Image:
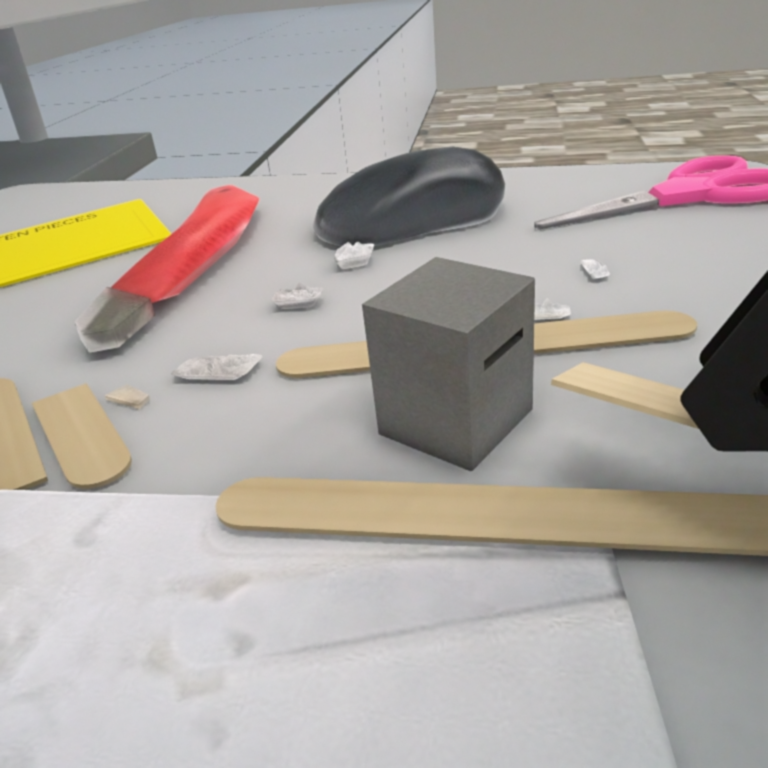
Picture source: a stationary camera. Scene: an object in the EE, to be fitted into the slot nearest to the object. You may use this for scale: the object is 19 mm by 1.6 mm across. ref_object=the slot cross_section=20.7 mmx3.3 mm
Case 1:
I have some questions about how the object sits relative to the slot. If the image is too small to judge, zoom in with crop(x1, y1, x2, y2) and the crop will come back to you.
crop(390, 220, 710, 540)
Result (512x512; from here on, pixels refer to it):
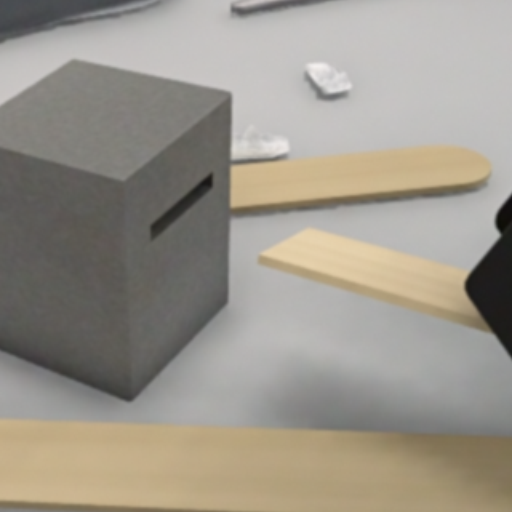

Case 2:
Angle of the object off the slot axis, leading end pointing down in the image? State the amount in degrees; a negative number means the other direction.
0

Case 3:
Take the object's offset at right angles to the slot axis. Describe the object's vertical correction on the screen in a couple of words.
Move it up

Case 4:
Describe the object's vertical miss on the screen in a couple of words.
Too far down

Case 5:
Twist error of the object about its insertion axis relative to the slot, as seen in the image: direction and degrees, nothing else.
clockwise 15°

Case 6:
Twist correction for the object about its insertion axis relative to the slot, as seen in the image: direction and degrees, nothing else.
counterclockwise 15°

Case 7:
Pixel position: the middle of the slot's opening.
[182, 205]

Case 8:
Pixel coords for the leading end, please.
[284, 245]

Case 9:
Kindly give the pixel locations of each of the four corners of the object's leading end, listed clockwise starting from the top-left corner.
[258, 254], [309, 227], [307, 236], [257, 263]

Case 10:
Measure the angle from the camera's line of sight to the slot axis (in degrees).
64°

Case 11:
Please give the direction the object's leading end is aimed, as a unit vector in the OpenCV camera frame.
[-0.78, -0.27, 0.56]

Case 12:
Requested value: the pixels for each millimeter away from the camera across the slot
2.6

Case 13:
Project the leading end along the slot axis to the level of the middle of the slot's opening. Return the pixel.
[181, 215]
